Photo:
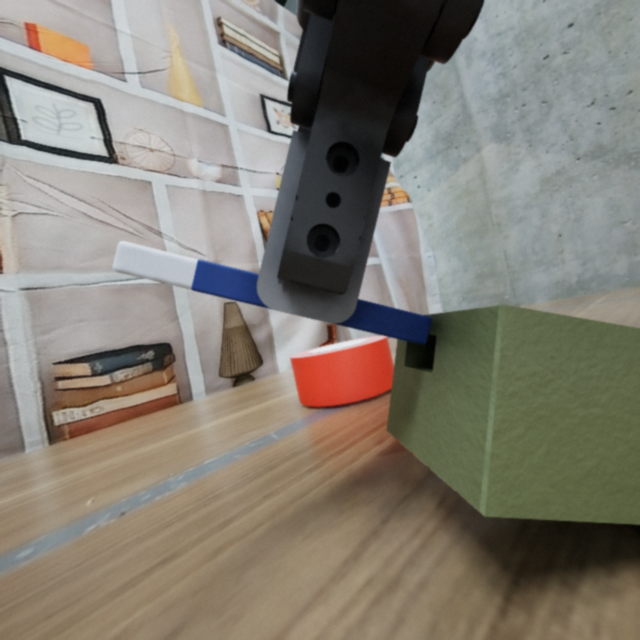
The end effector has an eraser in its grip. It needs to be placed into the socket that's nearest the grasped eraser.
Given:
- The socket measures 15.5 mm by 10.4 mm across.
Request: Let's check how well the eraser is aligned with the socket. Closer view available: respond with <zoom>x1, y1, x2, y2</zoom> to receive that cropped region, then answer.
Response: <zoom>300, 280, 440, 420</zoom>
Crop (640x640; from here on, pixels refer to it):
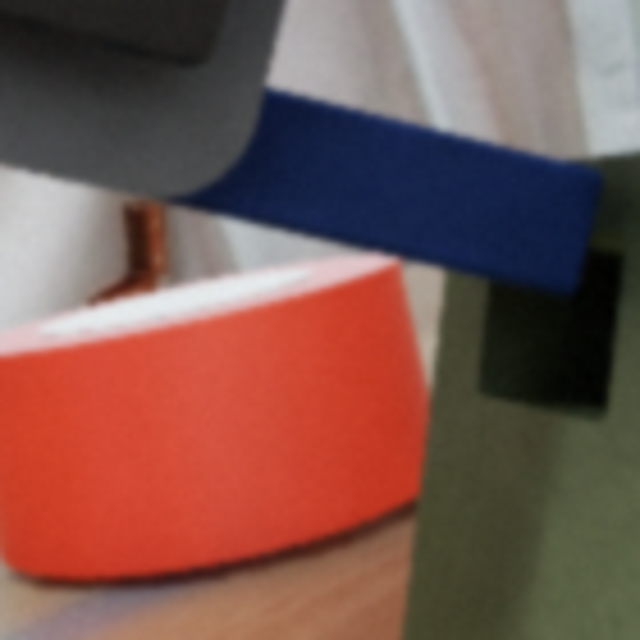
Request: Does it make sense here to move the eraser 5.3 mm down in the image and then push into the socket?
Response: No. Tilt the eraser's rear end 5° down in the image, pivoting on its leading end. Turn it 5° counterclockwise, as seen from its rear end. Then make that move, and slide it straight in.
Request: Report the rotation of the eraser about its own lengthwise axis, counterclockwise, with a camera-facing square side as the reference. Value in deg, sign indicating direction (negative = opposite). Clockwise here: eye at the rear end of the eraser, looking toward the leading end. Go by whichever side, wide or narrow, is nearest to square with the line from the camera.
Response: +2
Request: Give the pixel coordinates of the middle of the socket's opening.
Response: [544, 319]
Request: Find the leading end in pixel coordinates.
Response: [541, 228]
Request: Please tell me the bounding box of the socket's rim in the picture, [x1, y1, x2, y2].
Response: [476, 231, 627, 424]
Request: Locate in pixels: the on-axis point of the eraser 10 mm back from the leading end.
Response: [385, 190]
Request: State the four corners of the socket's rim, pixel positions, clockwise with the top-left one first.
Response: [494, 234], [627, 231], [605, 424], [476, 392]
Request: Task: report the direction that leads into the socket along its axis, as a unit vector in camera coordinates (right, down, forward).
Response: [0.98, 0.15, 0.14]
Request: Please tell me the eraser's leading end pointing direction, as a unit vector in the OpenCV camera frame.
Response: [0.96, 0.23, 0.13]
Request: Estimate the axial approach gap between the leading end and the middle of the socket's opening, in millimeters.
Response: 0.8
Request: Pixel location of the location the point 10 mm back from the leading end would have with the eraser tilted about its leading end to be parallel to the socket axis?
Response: [383, 204]
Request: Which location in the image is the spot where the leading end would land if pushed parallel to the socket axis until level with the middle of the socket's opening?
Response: [554, 230]
